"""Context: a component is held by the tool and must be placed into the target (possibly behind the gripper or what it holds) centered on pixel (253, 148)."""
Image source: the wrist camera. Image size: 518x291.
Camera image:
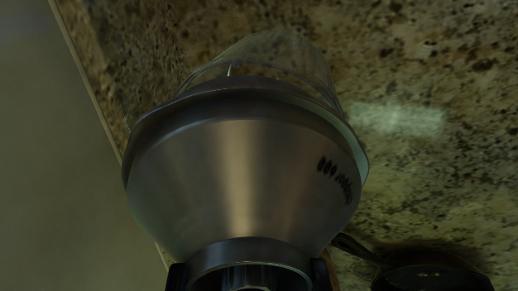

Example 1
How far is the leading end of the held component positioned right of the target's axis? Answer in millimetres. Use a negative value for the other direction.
-2.7
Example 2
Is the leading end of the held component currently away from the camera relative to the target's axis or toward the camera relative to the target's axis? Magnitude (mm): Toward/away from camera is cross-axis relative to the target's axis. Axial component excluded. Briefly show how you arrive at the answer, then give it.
Leading end at (245, 158), target at (253, 148)
Gap along the axis ≈ 19.9 mm
Pushed straight in, it lands at (252, 140)
Its miss has a component of 7.8 px toward the camera
Scale that way ≈ 1.03 px/mm
Offset = 7.8 / 1.03 = 7.6 mm
Final answer: 7.6 mm toward
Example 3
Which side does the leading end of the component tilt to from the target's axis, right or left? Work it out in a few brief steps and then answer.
Leading end at (245, 158)
50 mm back along its center line: (247, 223)
If it were straight, that would be at (223, 221)
The difference has a component of 23.8 px right
At about 1.89 px/mm, that's 23.8 / 1.89 = 12.6 mm
Its rear end leans asin(12.6 / 50) = 15° that way, so its leading end points left
Final answer: Left
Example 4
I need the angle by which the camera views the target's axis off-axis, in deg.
42
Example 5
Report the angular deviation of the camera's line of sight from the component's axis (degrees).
43
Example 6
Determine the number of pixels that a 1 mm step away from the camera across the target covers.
1.0
